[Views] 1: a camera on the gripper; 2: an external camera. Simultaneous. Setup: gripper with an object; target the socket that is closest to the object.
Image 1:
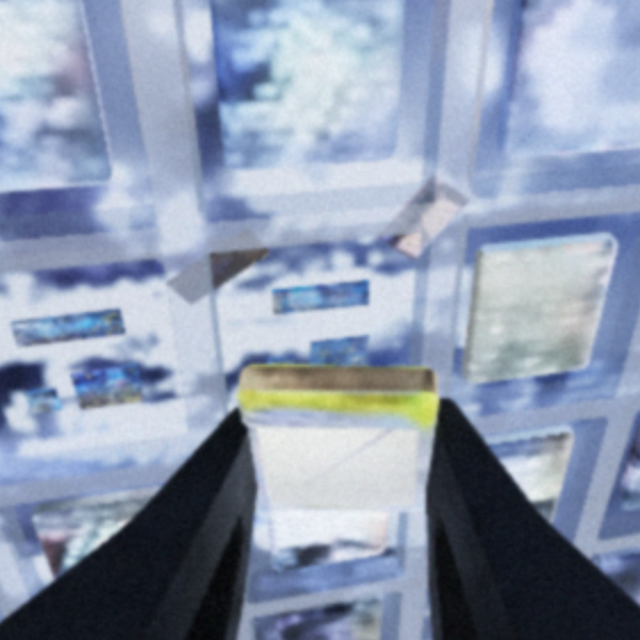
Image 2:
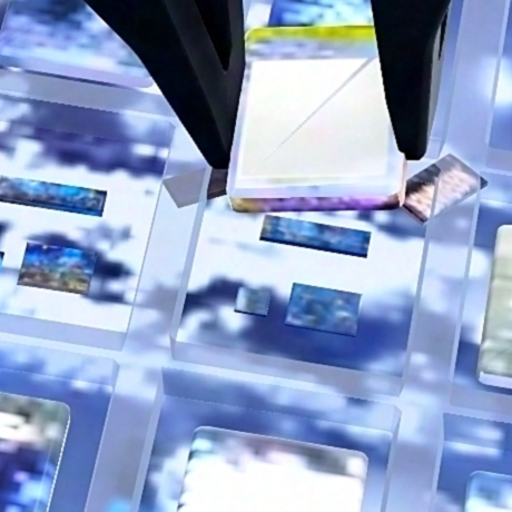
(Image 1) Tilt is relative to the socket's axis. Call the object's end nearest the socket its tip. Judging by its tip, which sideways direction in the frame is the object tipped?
Right
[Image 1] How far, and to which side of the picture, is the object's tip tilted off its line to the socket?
13.4° to the right
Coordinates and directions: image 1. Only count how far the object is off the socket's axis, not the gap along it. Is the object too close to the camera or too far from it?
Too close
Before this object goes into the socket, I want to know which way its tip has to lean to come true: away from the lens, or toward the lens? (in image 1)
Away from the lens
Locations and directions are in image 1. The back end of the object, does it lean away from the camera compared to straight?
Yes
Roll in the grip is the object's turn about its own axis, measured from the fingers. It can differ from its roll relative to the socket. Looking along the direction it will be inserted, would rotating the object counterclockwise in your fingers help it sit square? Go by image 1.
No
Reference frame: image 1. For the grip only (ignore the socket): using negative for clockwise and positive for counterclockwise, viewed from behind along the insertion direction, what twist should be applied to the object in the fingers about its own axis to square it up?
-2.7°
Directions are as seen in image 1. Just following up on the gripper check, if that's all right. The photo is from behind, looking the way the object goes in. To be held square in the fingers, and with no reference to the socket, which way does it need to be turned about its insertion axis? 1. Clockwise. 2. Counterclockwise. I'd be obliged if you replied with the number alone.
1
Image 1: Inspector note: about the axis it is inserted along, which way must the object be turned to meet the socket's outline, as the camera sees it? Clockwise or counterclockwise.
clockwise
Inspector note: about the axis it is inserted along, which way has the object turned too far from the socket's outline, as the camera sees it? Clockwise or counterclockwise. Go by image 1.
counterclockwise
